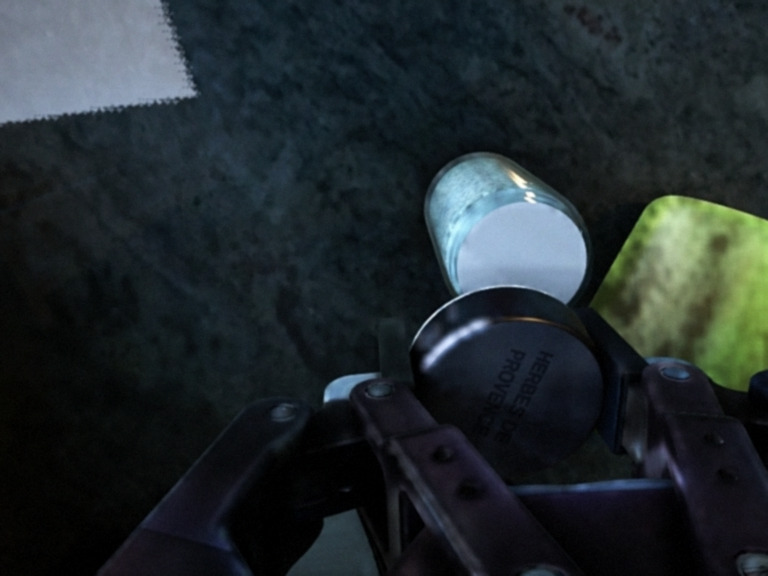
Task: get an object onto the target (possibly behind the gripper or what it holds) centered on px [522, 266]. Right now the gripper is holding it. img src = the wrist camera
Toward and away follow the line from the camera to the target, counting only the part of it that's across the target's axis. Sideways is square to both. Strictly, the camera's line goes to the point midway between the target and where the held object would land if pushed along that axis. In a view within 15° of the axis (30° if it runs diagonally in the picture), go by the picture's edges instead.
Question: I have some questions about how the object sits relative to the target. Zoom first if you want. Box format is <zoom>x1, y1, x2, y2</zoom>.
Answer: <zoom>340, 60, 710, 430</zoom>
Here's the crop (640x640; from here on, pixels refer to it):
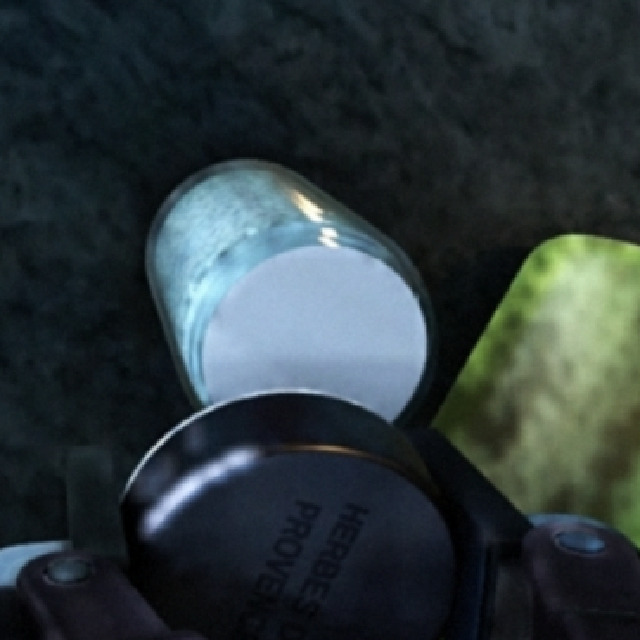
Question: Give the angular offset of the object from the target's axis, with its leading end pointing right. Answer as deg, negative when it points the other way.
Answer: 3
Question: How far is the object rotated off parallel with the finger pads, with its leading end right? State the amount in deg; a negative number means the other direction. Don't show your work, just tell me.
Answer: 1
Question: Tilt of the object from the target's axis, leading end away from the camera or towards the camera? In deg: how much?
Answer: towards, 6°
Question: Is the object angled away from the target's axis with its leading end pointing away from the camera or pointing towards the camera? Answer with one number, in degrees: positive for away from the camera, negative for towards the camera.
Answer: -6
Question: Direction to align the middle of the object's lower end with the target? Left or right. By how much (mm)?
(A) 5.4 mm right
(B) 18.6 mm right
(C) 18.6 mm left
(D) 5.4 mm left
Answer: B
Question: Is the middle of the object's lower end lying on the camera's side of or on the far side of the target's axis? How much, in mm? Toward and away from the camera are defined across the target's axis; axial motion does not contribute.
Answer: far side, 7.9 mm
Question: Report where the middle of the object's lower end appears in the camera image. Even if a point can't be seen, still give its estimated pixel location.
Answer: [272, 533]
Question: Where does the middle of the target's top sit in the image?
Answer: [315, 356]
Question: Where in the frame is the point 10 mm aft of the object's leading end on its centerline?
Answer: [286, 574]
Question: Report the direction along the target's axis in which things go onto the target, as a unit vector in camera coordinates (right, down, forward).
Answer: [-0.02, -0.32, 0.95]
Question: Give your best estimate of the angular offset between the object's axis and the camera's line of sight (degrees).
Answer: 34°
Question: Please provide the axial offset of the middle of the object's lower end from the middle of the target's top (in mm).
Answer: 31.3 mm
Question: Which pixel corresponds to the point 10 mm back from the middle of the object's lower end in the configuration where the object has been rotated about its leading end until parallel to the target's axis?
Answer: [286, 566]
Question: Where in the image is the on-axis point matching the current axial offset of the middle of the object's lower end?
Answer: [367, 422]
